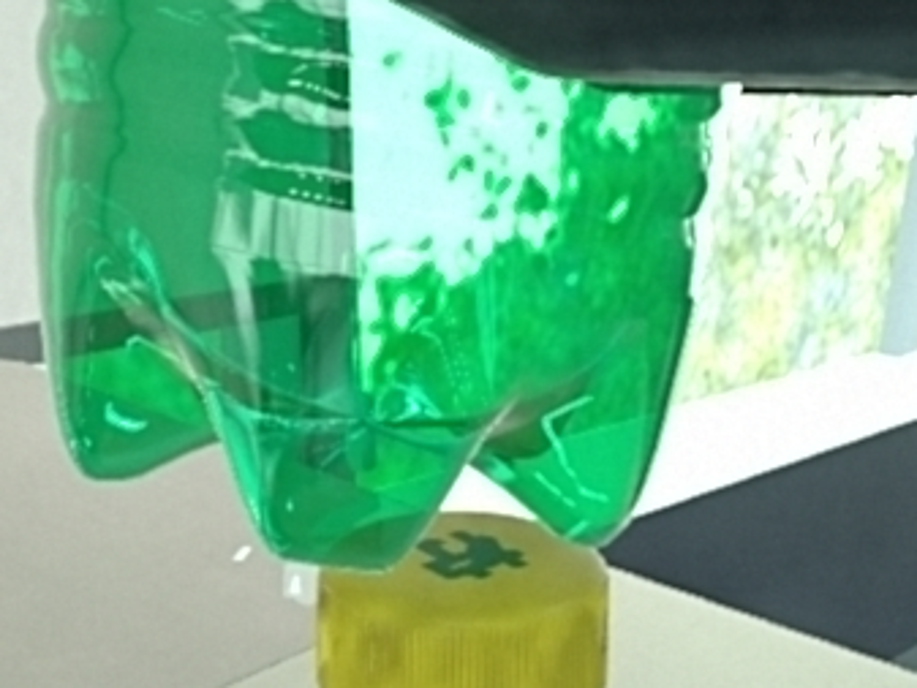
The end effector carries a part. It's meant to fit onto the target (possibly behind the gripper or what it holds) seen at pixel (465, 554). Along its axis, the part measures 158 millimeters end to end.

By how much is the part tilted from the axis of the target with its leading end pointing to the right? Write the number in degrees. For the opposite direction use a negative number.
-6.3

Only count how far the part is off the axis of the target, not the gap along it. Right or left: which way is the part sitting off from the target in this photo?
left

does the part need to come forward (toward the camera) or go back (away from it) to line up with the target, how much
forward, 2.0 mm

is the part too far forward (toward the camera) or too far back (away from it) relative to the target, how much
too far back, 2.0 mm

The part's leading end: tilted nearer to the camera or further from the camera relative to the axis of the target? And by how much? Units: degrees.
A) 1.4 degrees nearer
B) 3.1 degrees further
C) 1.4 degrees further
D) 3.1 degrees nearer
D

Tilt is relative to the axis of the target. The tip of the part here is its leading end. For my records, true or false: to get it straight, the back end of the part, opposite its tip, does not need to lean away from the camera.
True
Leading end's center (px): [360, 481]
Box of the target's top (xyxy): [321, 503, 606, 616]
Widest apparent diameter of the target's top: 285 px
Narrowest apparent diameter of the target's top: 112 px
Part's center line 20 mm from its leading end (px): [380, 272]
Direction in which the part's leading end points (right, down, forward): [-0.16, 0.90, 0.40]
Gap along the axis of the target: 6.7 mm
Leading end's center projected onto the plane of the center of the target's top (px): [361, 545]
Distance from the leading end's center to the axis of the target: 10.5 mm
